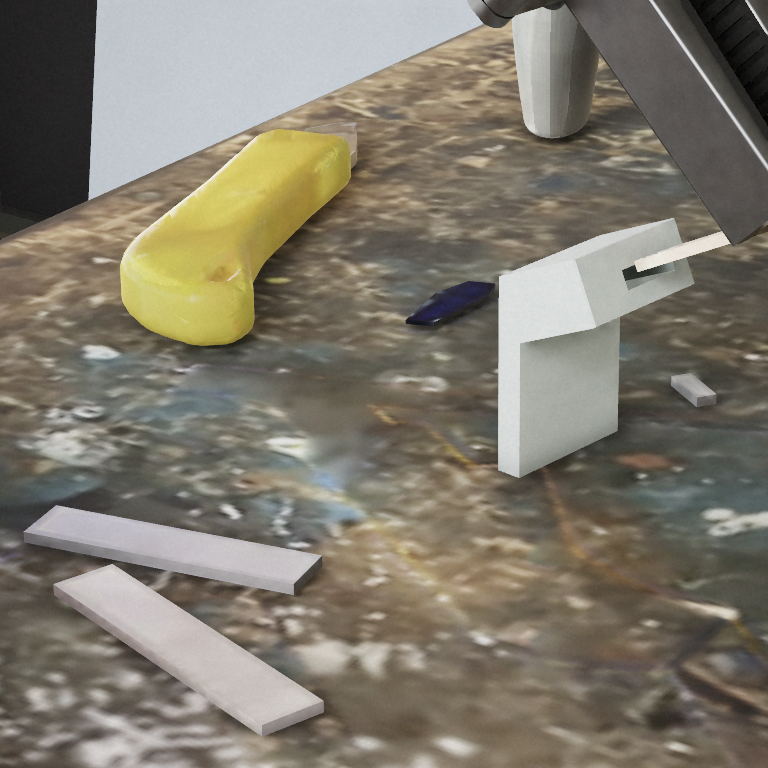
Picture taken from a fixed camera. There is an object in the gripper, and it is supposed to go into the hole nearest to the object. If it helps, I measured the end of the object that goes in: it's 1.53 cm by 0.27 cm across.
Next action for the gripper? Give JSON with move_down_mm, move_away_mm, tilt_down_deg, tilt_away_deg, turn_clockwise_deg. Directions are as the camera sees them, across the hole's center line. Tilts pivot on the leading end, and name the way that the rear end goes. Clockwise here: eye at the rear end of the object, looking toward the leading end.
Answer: {"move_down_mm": 2.2, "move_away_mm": -1.5, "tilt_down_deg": 4, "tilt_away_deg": 0, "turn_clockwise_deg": -2}
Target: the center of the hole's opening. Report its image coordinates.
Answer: [648, 270]
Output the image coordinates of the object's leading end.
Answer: [656, 259]
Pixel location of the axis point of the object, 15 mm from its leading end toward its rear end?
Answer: [702, 244]
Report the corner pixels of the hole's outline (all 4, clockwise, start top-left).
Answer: [621, 270], [669, 250], [675, 270], [628, 290]
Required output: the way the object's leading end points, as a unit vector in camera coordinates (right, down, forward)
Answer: [-0.64, 0.19, 0.74]
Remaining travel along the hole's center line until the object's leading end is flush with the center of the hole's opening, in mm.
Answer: 2 mm
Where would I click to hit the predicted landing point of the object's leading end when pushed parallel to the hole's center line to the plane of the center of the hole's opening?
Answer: [651, 260]
